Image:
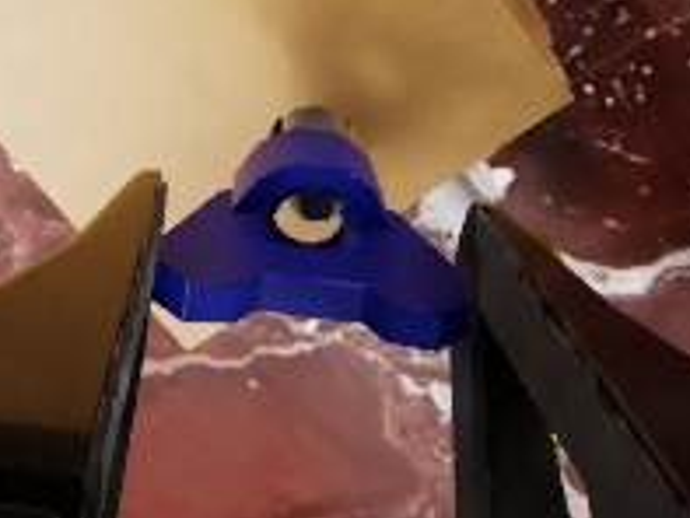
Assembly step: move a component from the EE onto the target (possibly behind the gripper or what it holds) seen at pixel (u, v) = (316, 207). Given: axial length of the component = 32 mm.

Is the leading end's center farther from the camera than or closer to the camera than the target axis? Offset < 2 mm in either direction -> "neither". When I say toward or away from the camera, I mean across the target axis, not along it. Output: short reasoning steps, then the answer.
Leading end at (305, 199), target at (316, 207)
Gap along the axis ≈ 2.0 mm
Pushed straight on, it lands at (305, 191)
Its miss has a component of 16.7 px closer to the camera
Scale that way ≈ 6.18 px/mm
Offset = 16.7 / 6.18 = 2.7 mm
So: Closer
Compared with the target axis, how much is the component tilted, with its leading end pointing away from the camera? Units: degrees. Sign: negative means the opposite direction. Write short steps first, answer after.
If it were straight, the component would be seen about 33° from end-on
It's seen about 24° from end-on
Its rear end leans 33 - 24 = 9° closer to the camera, so its leading end points farther from the camera
So: 9
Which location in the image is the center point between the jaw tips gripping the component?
(314, 232)
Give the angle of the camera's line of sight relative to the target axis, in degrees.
34
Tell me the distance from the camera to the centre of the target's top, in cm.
19.4 cm
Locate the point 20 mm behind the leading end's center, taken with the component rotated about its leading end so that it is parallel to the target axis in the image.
(310, 291)
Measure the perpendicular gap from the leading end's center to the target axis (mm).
3.1
